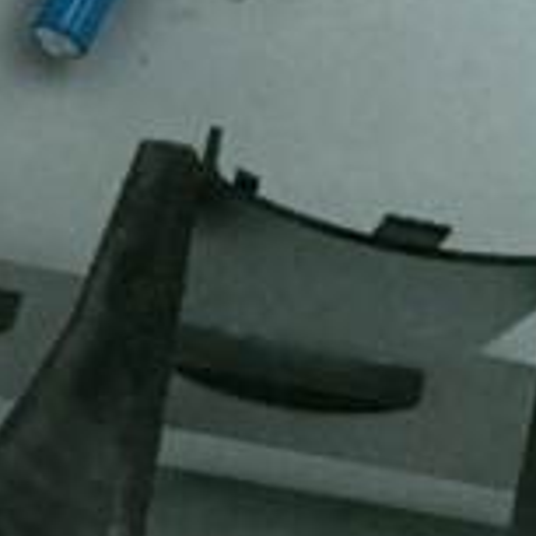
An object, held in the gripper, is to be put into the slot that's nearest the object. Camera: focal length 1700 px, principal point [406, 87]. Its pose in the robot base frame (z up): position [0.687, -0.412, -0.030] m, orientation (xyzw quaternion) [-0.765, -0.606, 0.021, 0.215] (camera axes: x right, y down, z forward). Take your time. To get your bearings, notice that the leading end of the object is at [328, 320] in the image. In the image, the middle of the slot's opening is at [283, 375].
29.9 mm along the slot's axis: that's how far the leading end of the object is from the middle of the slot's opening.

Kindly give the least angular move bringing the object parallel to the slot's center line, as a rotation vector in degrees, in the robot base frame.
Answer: [-4, -2, 0]
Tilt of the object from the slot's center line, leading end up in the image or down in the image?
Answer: up
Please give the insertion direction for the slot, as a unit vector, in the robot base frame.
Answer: [0.00, 0.00, -1.00]
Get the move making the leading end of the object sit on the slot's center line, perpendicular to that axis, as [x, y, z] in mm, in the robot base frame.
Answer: [0.6, -0.7, 0.0]
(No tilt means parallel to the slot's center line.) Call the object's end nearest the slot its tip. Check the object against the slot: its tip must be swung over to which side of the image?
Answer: Left
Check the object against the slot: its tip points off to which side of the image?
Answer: Right
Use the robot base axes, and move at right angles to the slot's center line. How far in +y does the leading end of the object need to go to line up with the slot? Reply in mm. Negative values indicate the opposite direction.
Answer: -1
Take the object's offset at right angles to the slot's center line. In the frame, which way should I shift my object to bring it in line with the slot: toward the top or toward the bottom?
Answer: bottom
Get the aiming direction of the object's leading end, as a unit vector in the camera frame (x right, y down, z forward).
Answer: [-0.18, 0.30, 0.94]
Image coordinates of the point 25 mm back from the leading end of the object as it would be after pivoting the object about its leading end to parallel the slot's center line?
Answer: [371, 266]
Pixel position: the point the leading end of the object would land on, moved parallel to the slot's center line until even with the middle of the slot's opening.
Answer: [287, 370]
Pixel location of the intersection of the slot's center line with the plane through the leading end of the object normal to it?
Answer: [323, 325]
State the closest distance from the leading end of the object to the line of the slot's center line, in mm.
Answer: 1
